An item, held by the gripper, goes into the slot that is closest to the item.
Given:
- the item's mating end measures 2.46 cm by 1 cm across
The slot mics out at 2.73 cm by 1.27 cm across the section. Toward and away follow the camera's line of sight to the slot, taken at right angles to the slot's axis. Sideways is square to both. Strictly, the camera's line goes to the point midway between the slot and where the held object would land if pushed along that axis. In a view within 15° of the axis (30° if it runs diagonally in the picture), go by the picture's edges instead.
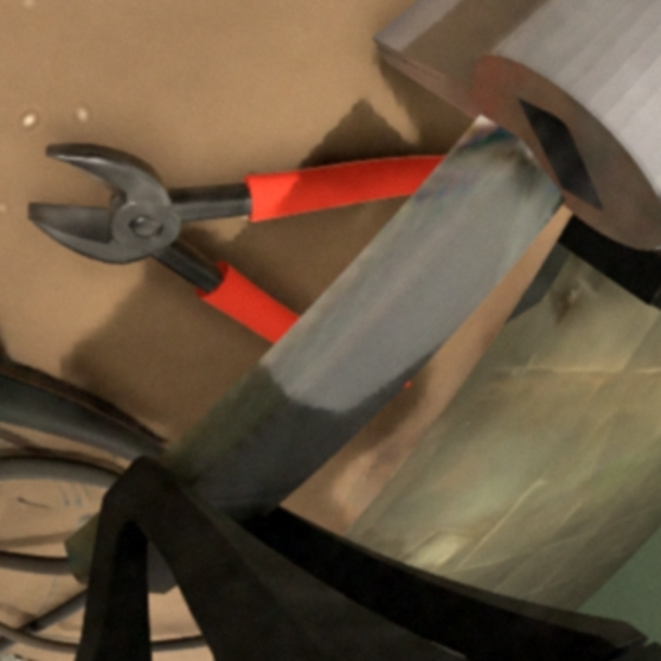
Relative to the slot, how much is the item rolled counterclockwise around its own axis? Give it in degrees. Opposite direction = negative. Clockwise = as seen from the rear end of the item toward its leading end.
-6

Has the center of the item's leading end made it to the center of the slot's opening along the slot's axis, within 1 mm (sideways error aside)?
No
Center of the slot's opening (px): (563,158)

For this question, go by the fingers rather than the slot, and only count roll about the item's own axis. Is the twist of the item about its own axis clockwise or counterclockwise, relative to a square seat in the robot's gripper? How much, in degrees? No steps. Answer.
9° clockwise

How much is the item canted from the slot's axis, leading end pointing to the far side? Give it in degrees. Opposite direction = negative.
-6
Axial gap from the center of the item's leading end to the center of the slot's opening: 5.7 mm
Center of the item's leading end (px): (527,161)

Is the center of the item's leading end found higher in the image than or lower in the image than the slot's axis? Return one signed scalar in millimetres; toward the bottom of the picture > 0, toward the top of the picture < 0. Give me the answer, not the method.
-4.2
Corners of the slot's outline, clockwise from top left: (515,95), (564,120), (606,215), (562,188)

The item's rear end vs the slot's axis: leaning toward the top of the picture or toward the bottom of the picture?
Down
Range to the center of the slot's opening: 11.2 cm
